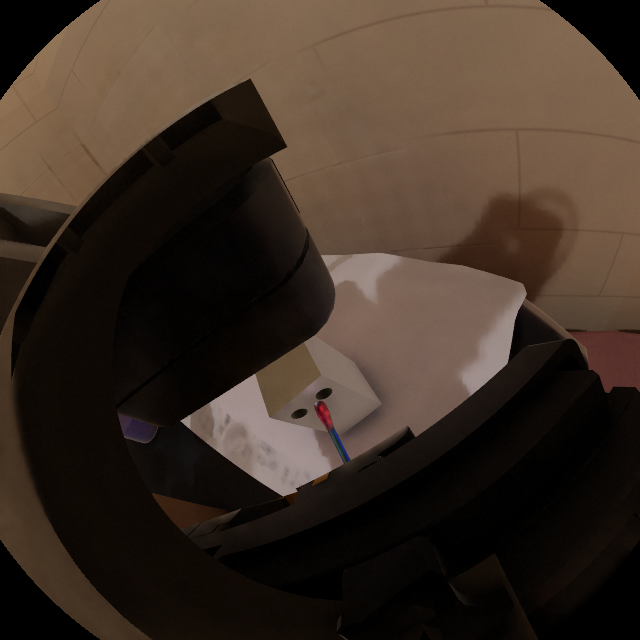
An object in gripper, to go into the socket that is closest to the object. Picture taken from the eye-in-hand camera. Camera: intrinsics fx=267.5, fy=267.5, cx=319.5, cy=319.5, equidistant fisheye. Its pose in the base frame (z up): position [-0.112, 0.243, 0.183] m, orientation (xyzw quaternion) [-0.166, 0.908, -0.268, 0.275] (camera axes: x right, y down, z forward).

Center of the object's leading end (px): [317, 401]
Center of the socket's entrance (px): [324, 394]
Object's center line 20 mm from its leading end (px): [333, 434]
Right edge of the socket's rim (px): [332, 389]
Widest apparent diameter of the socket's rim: 18 px
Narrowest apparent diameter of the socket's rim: 9 px
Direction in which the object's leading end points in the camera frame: [-0.37, -0.58, 0.72]
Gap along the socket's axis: 4.2 mm
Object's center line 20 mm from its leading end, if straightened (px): [334, 434]
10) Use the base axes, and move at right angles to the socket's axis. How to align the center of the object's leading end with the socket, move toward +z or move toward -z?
-z
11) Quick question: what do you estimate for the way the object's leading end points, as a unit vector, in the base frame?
[0.81, -0.59, -0.02]
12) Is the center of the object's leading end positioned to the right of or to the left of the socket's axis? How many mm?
Left, 4.6 mm
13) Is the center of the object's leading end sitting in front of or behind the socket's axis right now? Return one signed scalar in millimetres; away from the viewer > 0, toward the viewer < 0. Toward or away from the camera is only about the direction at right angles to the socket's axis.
-2.6
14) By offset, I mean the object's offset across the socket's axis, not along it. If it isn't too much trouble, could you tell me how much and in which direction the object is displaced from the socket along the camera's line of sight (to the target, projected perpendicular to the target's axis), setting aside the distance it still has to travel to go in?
2.6 mm toward the camera
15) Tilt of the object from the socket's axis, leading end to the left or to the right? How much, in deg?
Right, 1 deg
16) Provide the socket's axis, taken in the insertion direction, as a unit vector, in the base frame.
[0.81, -0.58, 0.00]
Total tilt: 1 deg
